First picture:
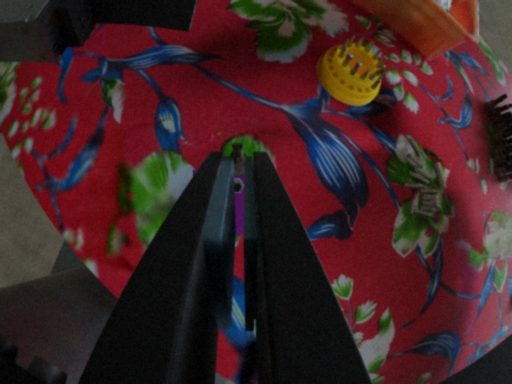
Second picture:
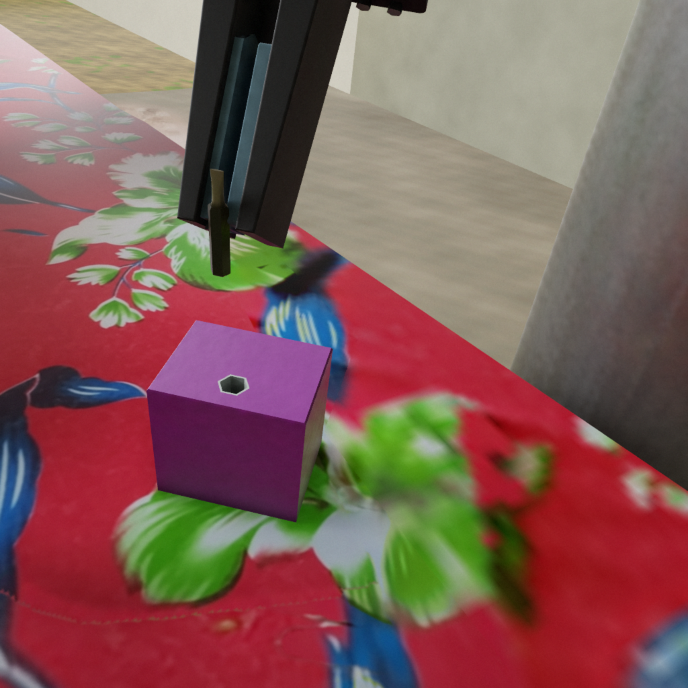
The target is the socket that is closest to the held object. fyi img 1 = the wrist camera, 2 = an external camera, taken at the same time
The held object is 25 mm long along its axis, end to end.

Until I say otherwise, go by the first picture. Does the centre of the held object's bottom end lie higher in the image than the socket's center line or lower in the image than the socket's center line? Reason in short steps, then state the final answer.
Lower end at (239, 170), socket at (235, 185)
Gap along the axis ≈ 34.0 mm
Pushed straight in, it lands at (240, 183)
Its miss has a component of 2.0 px up in the image
Scale that way ≈ 2.01 px/mm
Offset = 2.0 / 2.01 = 1.0 mm
Answer: higher

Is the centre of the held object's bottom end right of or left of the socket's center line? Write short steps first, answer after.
Lower end at (239, 170), socket at (235, 185)
Gap along the axis ≈ 34.0 mm
Pushed straight in, it lands at (240, 183)
Its miss has a component of 5.4 px right
Scale that way ≈ 2.03 px/mm
Offset = 5.4 / 2.03 = 2.7 mm
Answer: right

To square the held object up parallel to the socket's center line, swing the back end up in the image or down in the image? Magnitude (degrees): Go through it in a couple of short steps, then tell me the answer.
Lower end at (239, 170)
20 mm back along its center line: (237, 150)
If it were straight, that would be at (238, 155)
The difference has a component of 5.0 px up in the image
At about 3.61 px/mm, that's 5.0 / 3.61 = 1.4 mm
Its back end leans asin(1.4 / 20) = 4° that way, so its lower end points down in the image
Answer: down, 4°
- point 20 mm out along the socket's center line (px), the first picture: (233, 179)
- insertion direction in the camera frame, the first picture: [-0.05, 0.10, 0.99]
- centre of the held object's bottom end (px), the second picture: (220, 272)
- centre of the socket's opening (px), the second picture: (233, 384)
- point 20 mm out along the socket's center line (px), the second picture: (233, 322)
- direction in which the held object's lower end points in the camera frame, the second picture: [-0.10, 0.75, 0.65]
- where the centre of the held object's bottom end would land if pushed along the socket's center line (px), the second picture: (222, 384)

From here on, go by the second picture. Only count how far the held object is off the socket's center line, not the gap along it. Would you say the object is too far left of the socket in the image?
Yes

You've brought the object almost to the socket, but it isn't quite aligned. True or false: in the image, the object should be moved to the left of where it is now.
False
